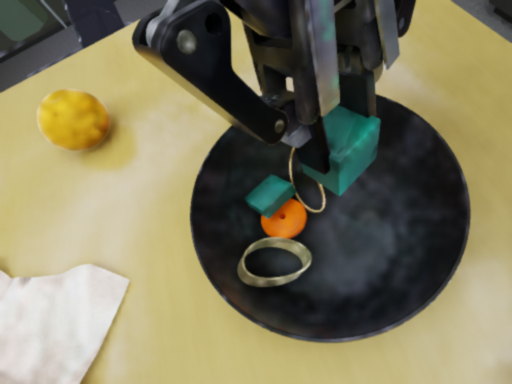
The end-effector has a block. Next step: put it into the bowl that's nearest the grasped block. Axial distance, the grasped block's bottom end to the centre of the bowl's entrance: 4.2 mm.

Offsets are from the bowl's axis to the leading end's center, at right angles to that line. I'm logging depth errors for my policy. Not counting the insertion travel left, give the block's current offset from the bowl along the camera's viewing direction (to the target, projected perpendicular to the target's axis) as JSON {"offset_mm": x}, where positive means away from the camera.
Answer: {"offset_mm": 15.5}

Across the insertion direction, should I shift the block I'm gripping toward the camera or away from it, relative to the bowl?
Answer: I should shift it toward the camera.

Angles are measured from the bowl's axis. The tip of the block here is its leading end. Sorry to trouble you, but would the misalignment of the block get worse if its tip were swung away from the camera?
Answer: No

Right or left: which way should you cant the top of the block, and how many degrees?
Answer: Right, 2 degrees

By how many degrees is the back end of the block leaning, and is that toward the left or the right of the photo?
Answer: 2°, toward the left.

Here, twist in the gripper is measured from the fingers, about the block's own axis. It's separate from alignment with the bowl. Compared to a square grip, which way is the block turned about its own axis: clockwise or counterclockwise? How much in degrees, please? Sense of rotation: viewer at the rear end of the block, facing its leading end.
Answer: counterclockwise, 1 degree
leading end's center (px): [338, 165]
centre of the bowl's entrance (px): [312, 192]
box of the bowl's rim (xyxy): [193, 91, 465, 338]
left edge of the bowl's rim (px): [193, 199]
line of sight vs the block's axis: 37 degrees
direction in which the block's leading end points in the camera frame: [0.27, 0.53, 0.81]
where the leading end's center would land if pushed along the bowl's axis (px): [338, 168]
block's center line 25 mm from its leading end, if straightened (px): [339, 143]
